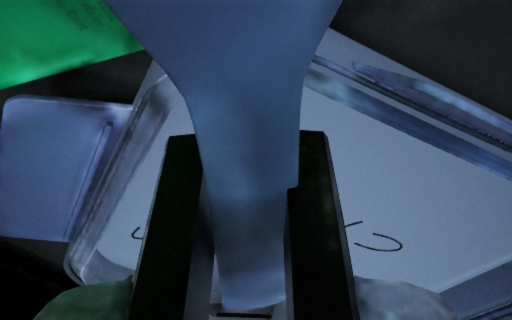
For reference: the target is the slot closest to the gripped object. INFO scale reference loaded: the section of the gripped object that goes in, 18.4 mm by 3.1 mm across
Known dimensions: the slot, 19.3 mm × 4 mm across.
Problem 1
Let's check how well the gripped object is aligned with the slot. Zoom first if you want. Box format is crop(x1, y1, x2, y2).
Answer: crop(180, 150, 350, 320)
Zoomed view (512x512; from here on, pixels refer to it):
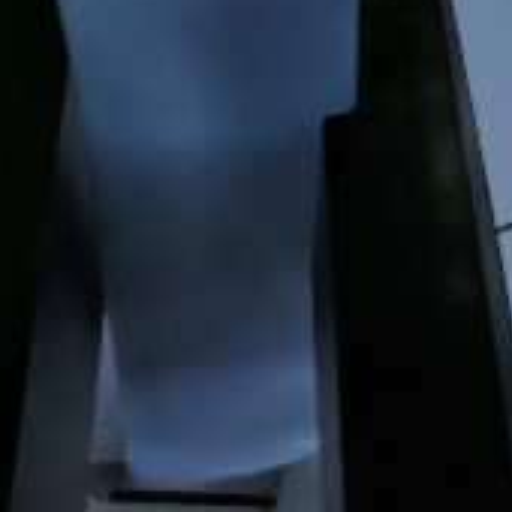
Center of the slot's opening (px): [184, 483]
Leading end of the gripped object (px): [231, 463]
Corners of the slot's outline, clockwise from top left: [89, 459], [282, 466], [281, 508], [86, 501]
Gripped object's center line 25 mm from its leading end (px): [225, 394]
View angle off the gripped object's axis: 12°
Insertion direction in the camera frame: [0.01, 0.40, 0.92]
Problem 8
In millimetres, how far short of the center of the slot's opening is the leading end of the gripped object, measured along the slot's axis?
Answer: Can't tell exactly from nearly end-on: probably 0 to 15 mm. A side view would settle it.
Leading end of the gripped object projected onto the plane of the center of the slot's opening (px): [232, 474]
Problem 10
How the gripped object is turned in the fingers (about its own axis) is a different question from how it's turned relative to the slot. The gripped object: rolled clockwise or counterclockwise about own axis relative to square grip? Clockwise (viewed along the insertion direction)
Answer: Counterclockwise
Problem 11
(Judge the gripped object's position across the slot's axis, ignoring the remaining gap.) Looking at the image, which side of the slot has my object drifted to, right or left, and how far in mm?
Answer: Right, 4.7 mm
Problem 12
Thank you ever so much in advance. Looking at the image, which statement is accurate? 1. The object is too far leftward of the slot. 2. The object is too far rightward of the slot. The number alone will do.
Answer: 2
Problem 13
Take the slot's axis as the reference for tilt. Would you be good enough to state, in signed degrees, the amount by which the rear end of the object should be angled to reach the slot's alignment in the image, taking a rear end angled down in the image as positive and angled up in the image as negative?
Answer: +5°
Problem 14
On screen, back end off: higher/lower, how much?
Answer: Higher, 5°
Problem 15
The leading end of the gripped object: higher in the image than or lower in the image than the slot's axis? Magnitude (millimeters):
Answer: 0.8 mm higher
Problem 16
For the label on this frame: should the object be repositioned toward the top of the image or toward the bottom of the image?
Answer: Bottom
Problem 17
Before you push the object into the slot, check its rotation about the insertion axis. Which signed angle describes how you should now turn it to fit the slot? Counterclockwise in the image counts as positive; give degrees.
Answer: -12°
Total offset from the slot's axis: 4.8 mm
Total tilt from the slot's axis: 5°
